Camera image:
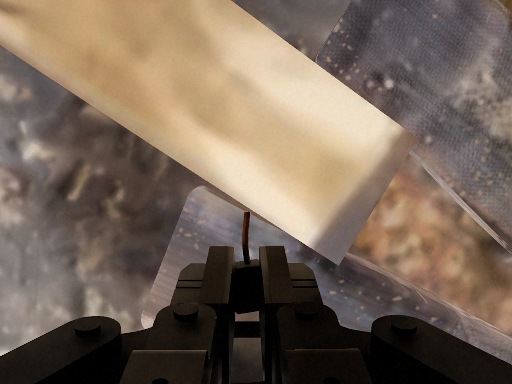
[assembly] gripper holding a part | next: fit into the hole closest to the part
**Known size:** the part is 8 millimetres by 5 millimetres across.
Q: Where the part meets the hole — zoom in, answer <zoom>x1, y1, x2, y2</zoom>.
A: <zoom>140, 184, 340, 384</zoom>
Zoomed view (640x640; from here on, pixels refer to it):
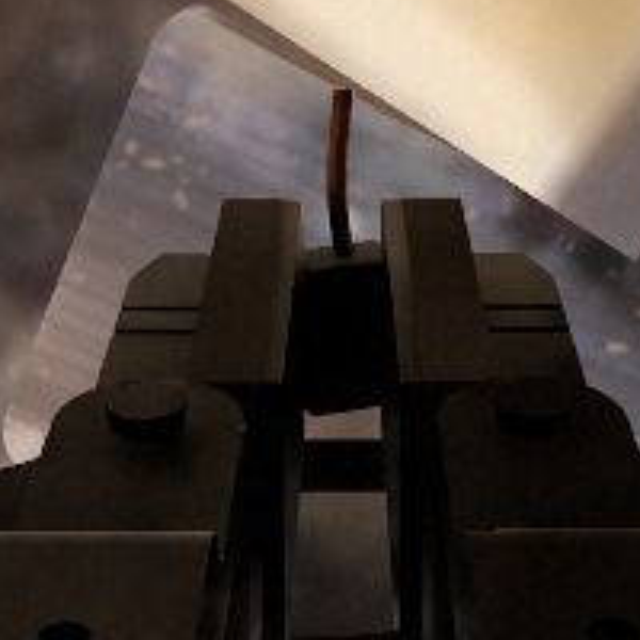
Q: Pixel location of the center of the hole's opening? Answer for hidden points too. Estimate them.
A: (333,464)
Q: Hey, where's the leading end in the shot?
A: (344,399)
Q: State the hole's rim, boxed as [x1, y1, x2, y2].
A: [269, 438, 395, 492]
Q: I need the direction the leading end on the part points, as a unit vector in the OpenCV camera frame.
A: [0.00, 0.96, 0.28]
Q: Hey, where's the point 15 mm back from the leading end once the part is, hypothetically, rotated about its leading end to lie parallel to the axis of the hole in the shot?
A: (342,249)
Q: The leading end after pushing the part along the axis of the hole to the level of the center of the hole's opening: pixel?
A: (345,464)
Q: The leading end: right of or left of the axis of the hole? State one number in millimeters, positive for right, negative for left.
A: 1
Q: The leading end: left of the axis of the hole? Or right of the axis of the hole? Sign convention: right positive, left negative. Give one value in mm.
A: 1
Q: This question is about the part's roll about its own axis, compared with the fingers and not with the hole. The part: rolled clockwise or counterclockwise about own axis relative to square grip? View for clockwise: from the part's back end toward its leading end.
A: counterclockwise
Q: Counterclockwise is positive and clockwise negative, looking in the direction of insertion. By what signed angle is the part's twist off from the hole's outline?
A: +19°
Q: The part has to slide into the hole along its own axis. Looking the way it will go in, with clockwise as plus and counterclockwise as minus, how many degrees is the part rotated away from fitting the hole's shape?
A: -19°
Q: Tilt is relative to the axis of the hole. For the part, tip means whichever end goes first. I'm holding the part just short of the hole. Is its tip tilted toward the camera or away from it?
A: Toward the camera.
